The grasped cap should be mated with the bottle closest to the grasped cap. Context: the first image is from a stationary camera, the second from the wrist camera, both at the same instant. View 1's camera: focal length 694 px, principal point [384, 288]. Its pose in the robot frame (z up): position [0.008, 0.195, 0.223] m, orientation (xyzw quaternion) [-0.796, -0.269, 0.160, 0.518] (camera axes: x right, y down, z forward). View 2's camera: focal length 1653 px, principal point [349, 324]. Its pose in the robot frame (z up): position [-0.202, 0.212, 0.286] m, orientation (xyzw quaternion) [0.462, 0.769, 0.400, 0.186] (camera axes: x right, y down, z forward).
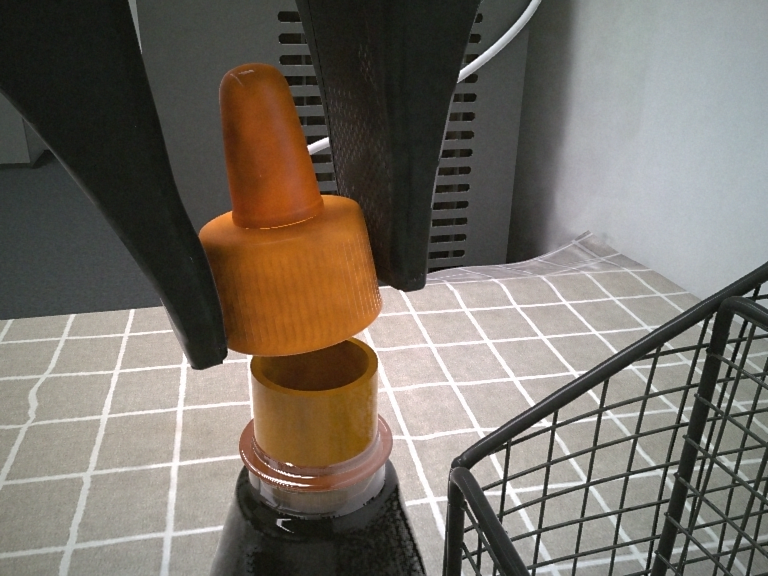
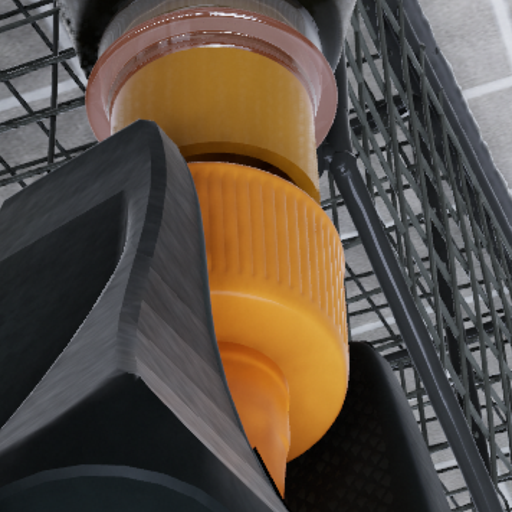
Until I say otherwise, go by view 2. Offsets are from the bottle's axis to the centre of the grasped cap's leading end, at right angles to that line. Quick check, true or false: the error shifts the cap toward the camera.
True
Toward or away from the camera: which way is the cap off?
Toward the camera
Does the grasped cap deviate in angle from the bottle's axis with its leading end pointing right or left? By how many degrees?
1° left
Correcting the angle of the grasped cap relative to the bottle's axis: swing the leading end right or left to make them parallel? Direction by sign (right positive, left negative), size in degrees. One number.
1
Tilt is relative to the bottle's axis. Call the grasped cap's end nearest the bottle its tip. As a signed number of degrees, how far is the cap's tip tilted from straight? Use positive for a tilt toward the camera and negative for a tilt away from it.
-9°
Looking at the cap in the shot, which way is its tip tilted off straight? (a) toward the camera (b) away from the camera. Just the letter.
b
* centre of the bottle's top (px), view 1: [314, 361]
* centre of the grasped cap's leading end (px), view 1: [300, 316]
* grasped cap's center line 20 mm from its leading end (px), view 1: [280, 215]
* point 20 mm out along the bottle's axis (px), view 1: [313, 267]
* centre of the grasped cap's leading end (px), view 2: [205, 270]
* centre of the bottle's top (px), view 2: [216, 215]
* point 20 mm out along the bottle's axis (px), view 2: [223, 349]
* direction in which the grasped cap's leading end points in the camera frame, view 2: [-0.10, -0.68, 0.73]
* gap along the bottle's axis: 0.010 m
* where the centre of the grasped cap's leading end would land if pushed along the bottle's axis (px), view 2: [203, 203]
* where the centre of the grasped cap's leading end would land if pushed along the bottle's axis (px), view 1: [301, 364]
